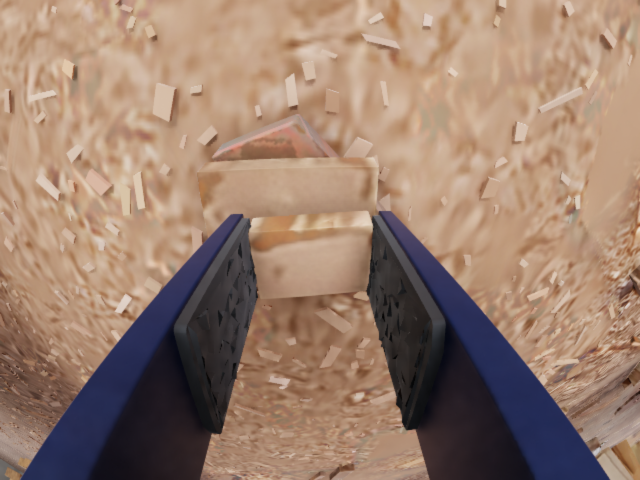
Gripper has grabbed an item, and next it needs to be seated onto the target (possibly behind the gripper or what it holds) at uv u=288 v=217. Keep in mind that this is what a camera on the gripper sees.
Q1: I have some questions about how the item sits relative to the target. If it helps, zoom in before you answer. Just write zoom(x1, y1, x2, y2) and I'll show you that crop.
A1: zoom(160, 50, 550, 440)
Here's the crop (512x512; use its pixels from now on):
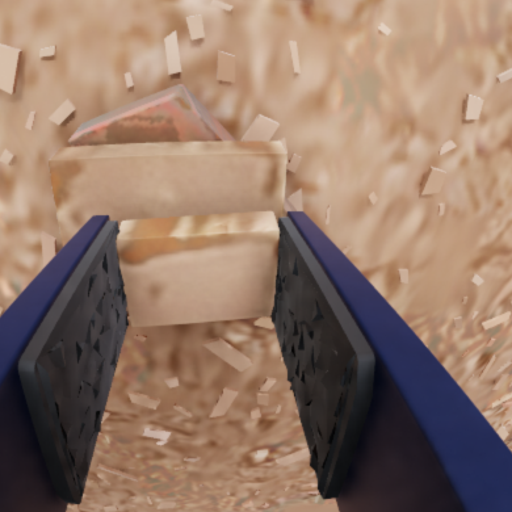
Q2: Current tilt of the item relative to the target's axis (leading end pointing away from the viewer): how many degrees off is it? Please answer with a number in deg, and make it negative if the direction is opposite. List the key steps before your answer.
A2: Leading end at [199, 261]
10 mm back along its center line: [199, 288]
If it were straight, that would be at [199, 289]
The difference has a component of 1.1 px toward the viewer
At about 3.76 px/mm, that's 1.1 / 3.76 = 0.3 mm
Its rear end leans asin(0.3 / 10) = 2° that way, so its leading end points away from the viewer
Answer: +2
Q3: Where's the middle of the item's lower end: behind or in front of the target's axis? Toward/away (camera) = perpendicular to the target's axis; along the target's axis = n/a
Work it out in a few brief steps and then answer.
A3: Leading end at [199, 261], target at [168, 220]
Gap along the axis ≈ 8.3 mm
Pushed straight on, it lands at [199, 241]
Its miss has a component of 19.4 px away from the viewer
Scale that way ≈ 3.59 px/mm
Offset = 19.4 / 3.59 = 5.4 mm
Answer: behind
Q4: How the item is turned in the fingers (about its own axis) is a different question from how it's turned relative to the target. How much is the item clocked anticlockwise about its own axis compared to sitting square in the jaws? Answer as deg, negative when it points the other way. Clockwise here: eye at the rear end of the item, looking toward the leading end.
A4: +3
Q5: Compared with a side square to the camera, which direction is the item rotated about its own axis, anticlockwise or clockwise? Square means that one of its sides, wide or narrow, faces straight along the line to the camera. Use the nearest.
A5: anticlockwise
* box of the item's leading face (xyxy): [118, 210, 273, 305]
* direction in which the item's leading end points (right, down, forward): [-0.02, -0.53, 0.85]
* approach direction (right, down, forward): [-0.02, -0.56, 0.83]
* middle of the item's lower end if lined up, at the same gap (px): [166, 239]
